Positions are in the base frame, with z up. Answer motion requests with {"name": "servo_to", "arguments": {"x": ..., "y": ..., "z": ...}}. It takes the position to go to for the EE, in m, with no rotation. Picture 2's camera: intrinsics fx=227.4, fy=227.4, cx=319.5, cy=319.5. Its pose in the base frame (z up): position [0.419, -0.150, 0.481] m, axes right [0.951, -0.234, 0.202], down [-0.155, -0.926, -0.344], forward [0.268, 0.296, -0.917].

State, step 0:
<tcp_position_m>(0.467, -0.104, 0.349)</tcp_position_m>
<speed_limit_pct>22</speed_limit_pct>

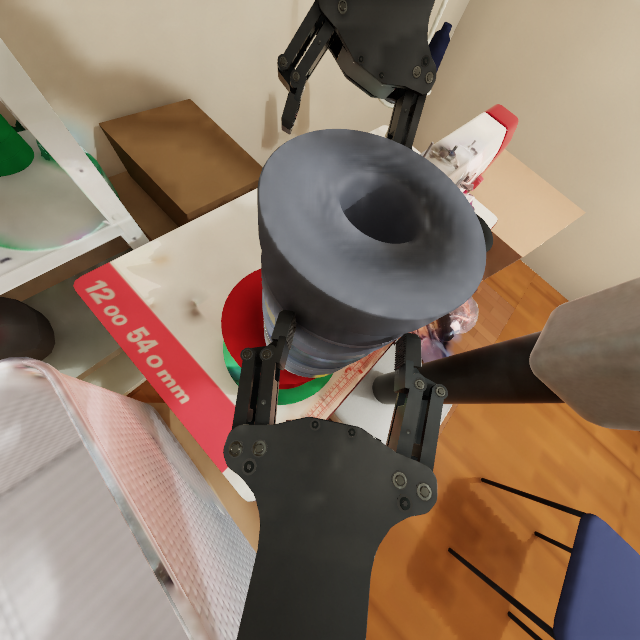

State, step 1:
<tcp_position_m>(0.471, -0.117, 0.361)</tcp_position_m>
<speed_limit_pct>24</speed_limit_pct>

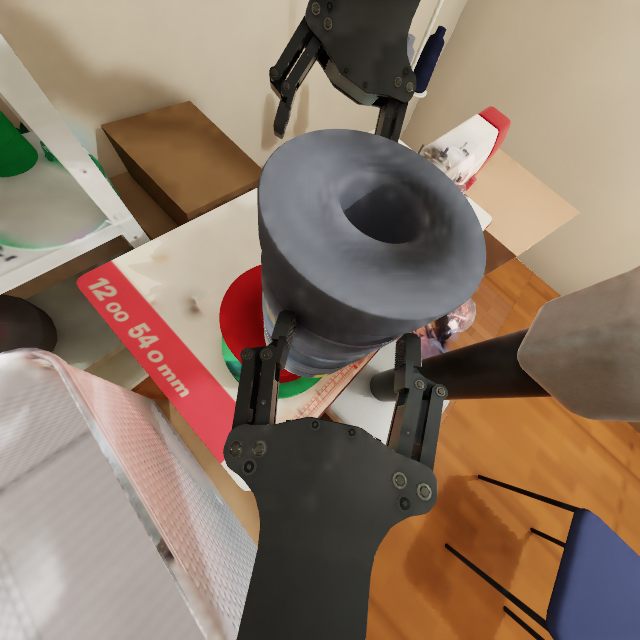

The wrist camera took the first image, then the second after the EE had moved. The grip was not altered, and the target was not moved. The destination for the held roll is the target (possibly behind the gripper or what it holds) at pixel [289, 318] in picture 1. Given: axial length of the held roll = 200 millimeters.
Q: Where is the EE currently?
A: (0.471, -0.117, 0.361)

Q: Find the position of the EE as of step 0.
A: (0.467, -0.104, 0.349)

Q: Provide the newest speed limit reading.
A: 24%
